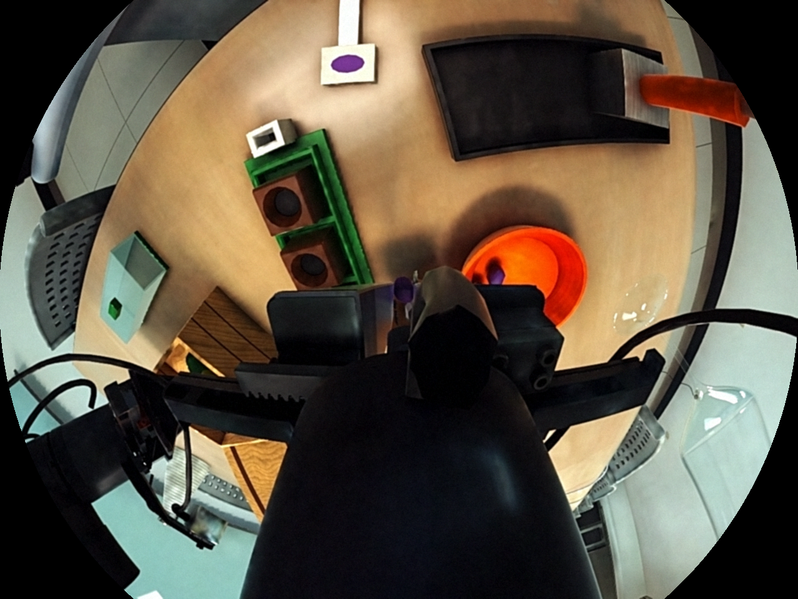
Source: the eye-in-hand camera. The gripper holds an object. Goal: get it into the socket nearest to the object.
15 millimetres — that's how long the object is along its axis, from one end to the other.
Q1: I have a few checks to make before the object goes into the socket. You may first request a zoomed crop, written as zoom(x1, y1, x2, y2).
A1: zoom(350, 240, 450, 340)
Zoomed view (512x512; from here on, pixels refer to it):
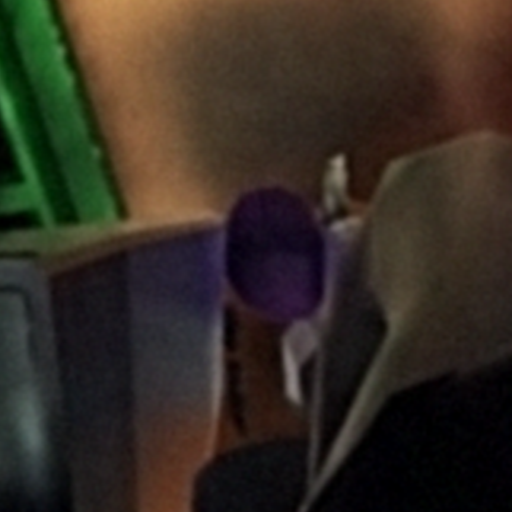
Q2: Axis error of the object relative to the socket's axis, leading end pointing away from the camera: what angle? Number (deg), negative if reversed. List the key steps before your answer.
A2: If it were straight, the object would be seen about 31° from end-on
It's seen about 47° from end-on
Its rear end leans 47 - 31 = 16° away from the camera, so its leading end points towards the camera
Answer: -16
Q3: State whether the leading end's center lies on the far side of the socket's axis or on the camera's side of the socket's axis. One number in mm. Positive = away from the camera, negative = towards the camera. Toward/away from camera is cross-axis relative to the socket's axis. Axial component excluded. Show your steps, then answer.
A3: Leading end at (296, 304), socket at (351, 354)
Gap along the axis ≈ 9.4 mm
Pushed straight in, it lands at (313, 343)
Its miss has a component of 25.0 px away from the camera
Scale that way ≈ 7.56 px/mm
Offset = 25.0 / 7.56 = 3.3 mm
Answer: 3.3
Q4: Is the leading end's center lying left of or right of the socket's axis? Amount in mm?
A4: Left, 3.6 mm
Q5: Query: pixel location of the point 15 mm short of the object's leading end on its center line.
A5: (258, 205)
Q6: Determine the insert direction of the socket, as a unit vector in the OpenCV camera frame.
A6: [0.24, 0.48, 0.85]
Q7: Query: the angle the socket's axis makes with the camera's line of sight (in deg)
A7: 29°
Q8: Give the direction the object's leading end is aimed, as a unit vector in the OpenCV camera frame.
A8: [0.28, 0.69, 0.67]
